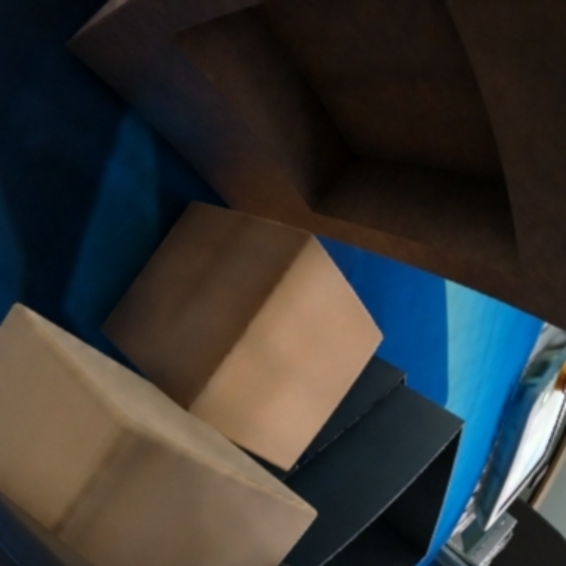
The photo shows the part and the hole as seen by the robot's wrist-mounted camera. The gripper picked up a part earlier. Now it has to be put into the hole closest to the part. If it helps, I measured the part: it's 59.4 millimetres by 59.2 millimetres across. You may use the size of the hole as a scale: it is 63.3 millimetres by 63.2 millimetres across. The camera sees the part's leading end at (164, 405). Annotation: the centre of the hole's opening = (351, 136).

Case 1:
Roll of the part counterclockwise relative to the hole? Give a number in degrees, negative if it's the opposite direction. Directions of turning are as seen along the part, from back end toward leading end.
-0.7
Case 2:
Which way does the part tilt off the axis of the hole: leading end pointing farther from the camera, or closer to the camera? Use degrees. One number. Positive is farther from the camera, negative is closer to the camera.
2.1
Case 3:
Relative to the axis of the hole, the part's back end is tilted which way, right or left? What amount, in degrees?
right, 3.6°
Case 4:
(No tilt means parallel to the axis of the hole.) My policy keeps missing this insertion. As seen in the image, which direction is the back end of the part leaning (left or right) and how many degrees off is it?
Right, 3.6 degrees
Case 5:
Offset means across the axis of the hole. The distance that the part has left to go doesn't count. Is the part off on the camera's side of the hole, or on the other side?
the other side
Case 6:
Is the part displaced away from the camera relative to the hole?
Yes
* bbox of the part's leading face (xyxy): [15, 300, 320, 513]
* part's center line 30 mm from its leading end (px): (86, 513)
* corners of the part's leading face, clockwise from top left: (15, 300), (177, 398), (320, 513), (131, 421)
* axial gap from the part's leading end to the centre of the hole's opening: 65.3 mm
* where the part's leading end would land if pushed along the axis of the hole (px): (336, 173)
